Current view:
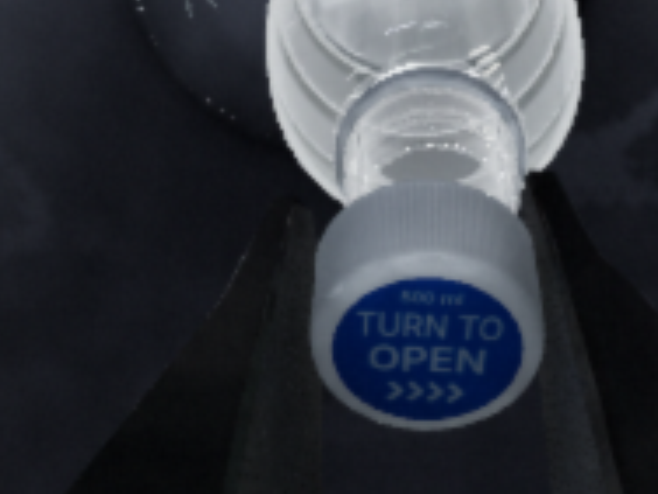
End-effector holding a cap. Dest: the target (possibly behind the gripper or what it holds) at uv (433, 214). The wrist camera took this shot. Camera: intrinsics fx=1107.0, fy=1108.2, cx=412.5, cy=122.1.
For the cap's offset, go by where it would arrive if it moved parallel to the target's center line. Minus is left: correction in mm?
1.4 mm

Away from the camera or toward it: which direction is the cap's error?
Away from the camera.

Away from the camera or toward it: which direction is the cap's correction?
Toward the camera.

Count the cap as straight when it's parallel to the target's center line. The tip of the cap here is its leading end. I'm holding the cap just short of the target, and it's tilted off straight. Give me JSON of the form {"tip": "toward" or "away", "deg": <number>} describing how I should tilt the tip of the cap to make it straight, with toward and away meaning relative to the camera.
{"tip": "away", "deg": 5}

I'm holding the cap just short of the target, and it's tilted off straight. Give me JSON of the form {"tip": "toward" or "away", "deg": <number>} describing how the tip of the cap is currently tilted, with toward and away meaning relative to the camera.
{"tip": "toward", "deg": 5}
